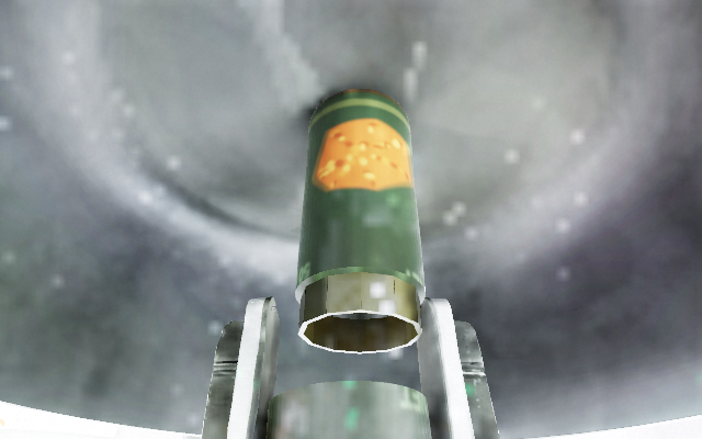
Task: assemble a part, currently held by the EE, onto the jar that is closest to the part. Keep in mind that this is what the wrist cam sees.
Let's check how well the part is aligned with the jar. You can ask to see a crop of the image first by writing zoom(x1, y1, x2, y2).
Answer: zoom(190, 119, 510, 439)
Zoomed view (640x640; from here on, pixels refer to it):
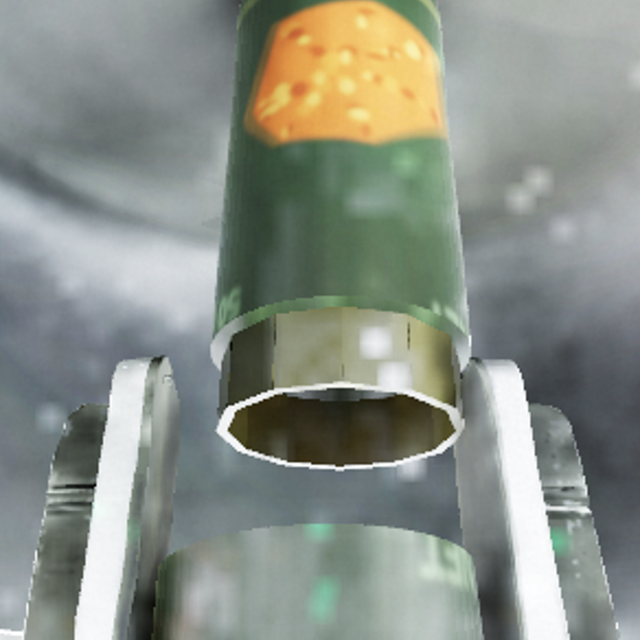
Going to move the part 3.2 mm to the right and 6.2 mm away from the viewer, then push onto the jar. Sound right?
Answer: Not yet. Swing the part's rear end 2 degrees to the left and 4 degrees away from the viewer, pivoting on its leading end. Then make that move, and push it straight on.
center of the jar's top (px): [341, 432]
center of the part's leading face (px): [316, 575]
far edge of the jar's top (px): [339, 470]
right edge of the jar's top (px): [466, 433]
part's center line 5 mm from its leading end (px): [317, 618]
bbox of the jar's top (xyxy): [218, 384, 465, 470]
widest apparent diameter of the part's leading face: 316 px
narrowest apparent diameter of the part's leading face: 90 px
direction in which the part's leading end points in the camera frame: [-0.03, -0.79, 0.62]
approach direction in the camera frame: [0.01, -0.83, 0.56]
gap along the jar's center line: 20.7 mm
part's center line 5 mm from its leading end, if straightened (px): [315, 618]
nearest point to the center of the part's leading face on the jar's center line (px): [340, 585]
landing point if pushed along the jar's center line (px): [319, 416]
